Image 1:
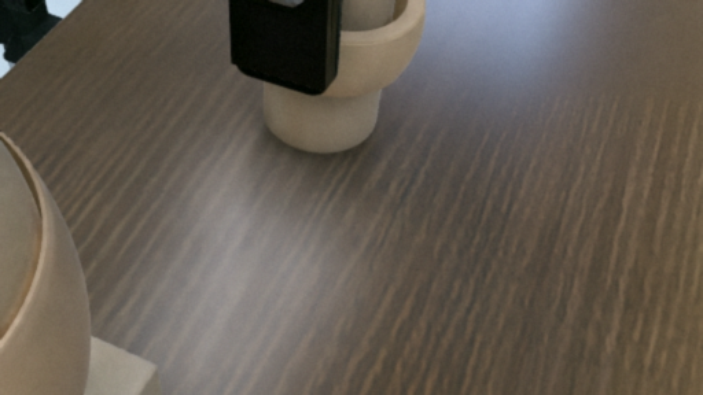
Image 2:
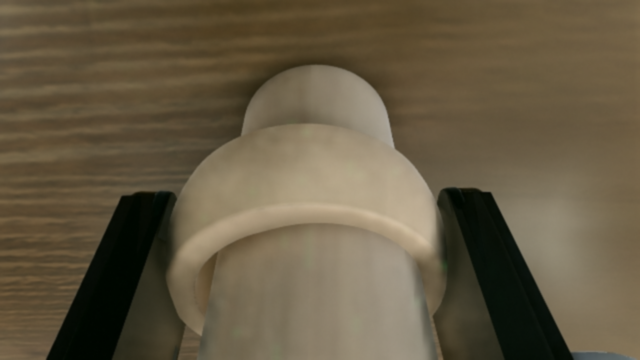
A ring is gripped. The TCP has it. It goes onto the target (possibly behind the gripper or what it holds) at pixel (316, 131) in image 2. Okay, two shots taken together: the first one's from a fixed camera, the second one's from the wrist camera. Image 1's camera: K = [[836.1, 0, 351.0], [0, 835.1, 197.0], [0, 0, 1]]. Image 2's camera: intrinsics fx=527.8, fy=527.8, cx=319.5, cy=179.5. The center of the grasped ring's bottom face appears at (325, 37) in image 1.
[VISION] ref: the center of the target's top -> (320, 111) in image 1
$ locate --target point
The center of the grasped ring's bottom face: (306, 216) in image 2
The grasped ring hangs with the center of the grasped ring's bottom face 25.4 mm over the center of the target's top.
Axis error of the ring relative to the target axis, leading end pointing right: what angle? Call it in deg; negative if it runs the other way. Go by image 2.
-1
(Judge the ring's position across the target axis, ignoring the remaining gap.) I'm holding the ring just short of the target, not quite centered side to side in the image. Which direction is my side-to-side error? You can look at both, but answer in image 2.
Leftward.
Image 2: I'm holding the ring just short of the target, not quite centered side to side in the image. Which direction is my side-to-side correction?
Rightward.
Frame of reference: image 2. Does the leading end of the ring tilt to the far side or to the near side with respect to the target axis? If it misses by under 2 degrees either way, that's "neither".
near side
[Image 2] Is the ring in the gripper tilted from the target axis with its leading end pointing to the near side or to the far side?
near side
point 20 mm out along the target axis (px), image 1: (325, 50)
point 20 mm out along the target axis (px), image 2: (316, 194)
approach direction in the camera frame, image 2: [-0.01, -0.62, 0.78]
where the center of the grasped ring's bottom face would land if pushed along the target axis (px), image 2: (308, 132)
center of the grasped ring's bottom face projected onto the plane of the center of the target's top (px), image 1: (318, 116)
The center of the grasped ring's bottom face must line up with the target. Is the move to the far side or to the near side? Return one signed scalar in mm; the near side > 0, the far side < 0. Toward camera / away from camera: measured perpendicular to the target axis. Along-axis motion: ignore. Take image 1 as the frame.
-2
